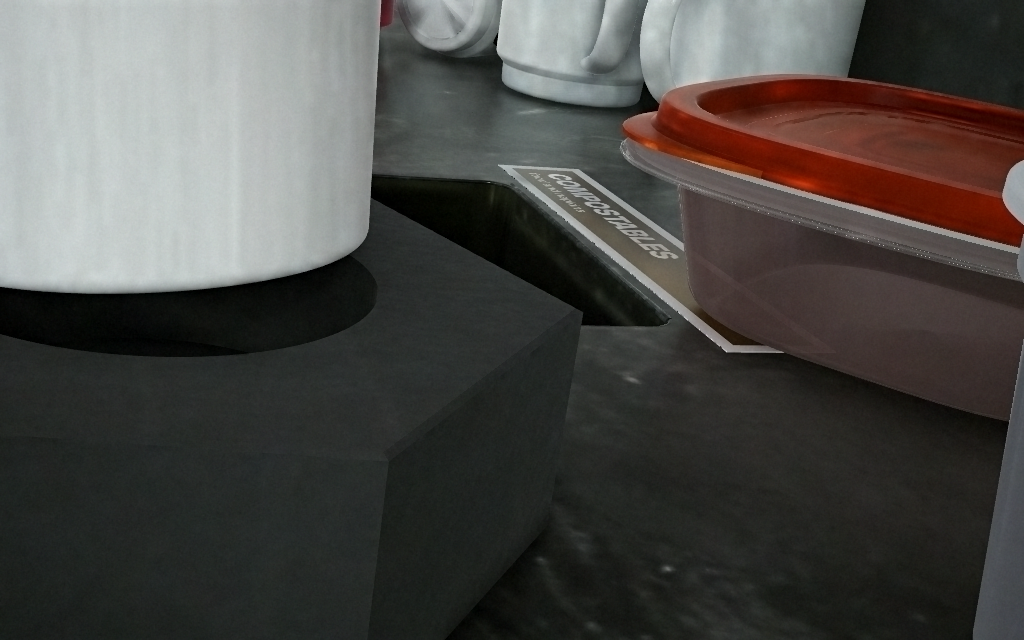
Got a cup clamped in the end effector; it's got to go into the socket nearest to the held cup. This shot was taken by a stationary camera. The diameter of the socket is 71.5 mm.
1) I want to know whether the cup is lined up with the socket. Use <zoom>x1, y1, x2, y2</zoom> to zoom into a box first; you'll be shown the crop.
<zoom>20, 0, 640, 620</zoom>
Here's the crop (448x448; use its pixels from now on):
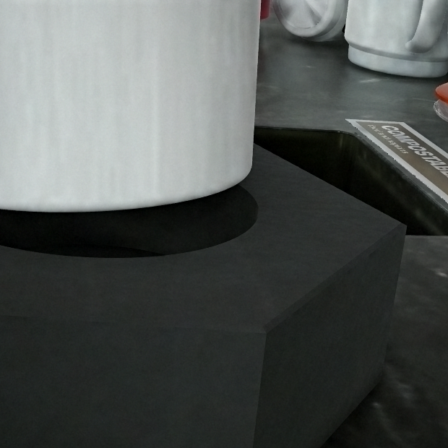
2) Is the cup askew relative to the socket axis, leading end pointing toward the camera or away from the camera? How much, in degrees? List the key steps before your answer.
If it were straight, the cup would be seen about 72° from end-on
It's seen about 78° from end-on
Its rear end leans 78 - 72 = 6° away from the camera, so its leading end points toward the camera
Answer: Toward, 6°
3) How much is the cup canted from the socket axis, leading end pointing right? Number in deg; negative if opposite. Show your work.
Leading end at (95, 175)
30 mm back along its center line: (87, 34)
If it were straight, that would be at (102, 37)
The difference has a component of 15.5 px left
At about 5.01 px/mm, that's 15.5 / 5.01 = 3.1 mm
Its rear end leans asin(3.1 / 30) = 6° that way, so its leading end points right
Answer: +6
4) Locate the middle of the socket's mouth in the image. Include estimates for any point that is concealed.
(95, 194)
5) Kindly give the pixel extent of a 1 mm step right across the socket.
4.7
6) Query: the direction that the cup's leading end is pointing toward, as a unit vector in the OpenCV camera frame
[-0.02, 0.96, 0.27]
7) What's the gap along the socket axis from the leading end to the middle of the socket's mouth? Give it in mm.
4.6 mm
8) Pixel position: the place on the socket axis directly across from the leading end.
(97, 174)
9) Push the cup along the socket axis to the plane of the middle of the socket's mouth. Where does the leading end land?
(94, 195)
